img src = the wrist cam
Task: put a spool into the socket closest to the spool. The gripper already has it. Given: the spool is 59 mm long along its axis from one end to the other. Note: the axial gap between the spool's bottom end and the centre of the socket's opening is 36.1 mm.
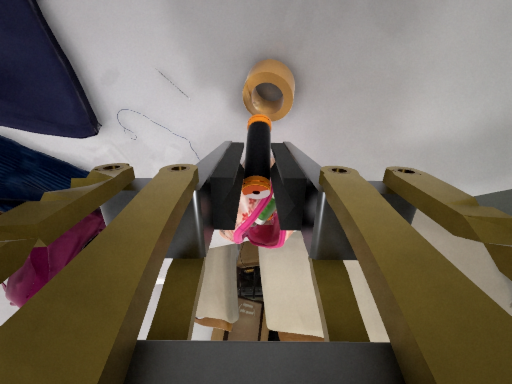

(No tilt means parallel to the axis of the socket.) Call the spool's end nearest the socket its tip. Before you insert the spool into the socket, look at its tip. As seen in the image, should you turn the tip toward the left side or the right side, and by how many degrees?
The right side, 8 degrees
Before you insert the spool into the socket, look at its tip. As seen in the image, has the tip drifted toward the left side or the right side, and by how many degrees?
The left side, 8 degrees
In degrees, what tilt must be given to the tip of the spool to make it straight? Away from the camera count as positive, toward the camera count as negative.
+3°
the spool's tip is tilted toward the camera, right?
yes
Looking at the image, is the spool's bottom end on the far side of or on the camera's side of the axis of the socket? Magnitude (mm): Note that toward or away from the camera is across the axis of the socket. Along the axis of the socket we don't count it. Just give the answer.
2.7 mm to the camera's side
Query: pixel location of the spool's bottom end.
[259, 123]
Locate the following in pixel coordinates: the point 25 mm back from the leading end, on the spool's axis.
[258, 149]
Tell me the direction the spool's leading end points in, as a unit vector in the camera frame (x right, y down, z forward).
[0.04, -0.87, 0.49]
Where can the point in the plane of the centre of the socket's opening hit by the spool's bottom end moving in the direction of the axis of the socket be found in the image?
[266, 95]
